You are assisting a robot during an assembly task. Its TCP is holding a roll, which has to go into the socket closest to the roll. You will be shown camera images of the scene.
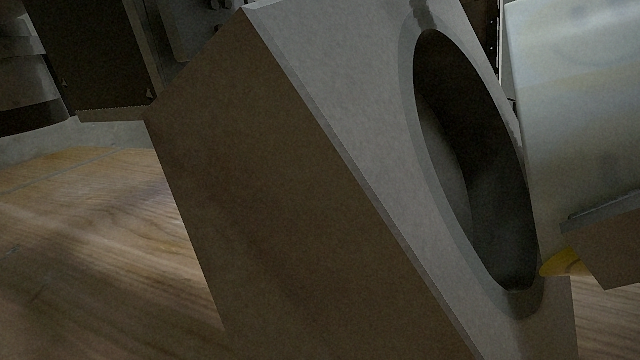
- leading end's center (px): x=521, y=142
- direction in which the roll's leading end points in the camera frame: [-0.85, 0.12, 0.52]
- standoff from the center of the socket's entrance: 7.2 mm
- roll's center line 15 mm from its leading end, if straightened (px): x=592, y=119
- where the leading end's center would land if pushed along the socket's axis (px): x=493, y=152

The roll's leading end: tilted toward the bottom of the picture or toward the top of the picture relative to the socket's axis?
up

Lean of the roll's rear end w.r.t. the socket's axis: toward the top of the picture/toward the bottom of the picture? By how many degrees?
11° down

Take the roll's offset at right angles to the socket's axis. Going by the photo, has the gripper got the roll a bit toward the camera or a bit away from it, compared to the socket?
A bit away from the camera, 8.0 mm.

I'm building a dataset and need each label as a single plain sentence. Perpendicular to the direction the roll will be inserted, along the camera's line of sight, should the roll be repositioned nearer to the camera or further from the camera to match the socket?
It should be repositioned nearer to the camera.

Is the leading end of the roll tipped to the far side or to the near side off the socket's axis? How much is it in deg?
9° to the near side

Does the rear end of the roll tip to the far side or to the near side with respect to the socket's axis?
far side
